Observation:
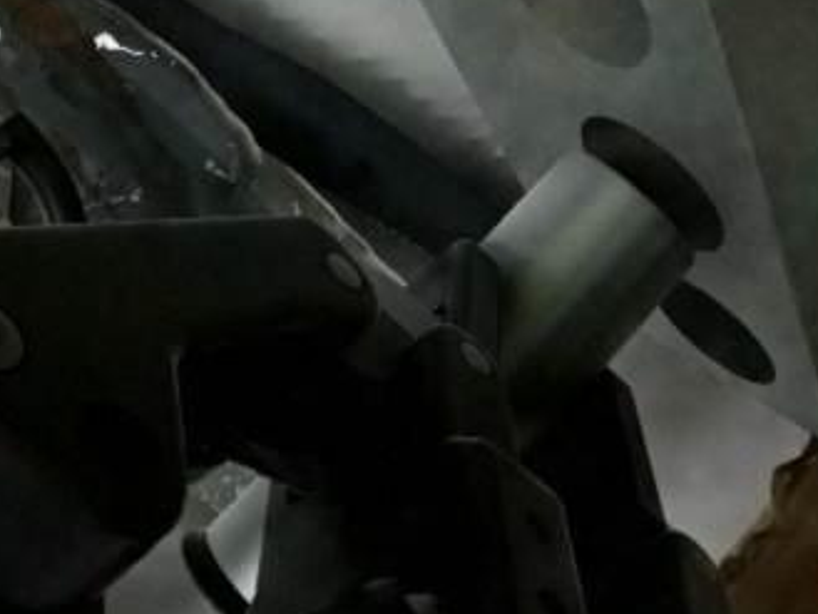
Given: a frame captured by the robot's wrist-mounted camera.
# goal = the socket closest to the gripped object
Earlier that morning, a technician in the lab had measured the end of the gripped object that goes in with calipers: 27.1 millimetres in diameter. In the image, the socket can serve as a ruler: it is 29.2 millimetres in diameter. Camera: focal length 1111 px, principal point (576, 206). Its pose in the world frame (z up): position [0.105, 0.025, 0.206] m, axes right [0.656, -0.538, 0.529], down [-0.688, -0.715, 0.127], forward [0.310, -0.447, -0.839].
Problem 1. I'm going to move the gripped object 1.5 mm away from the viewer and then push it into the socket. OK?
No. That move goes the wrong way. Tilt the gripped object's tail end 10° toward the viewer, pivoting on its leading end. Shift the gripped object 1.5 mm toward the viewer. Then slide it straight in.
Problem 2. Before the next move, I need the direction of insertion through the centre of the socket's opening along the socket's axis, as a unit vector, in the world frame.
[1.00, 0.00, 0.00]
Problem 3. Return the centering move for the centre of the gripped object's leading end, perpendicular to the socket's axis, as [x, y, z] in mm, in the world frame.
[0.0, 0.8, 1.3]
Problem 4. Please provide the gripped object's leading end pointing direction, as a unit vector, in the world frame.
[0.98, 0.10, 0.14]
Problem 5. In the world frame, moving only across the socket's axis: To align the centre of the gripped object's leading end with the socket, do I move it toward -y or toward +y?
+y
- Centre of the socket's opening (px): (650, 185)
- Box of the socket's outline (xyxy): [580, 116, 724, 251]
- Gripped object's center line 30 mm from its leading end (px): (504, 346)
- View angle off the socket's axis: 69°
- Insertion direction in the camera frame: [0.66, -0.69, 0.31]
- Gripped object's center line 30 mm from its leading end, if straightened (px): (504, 342)
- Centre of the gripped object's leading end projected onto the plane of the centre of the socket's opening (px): (648, 188)
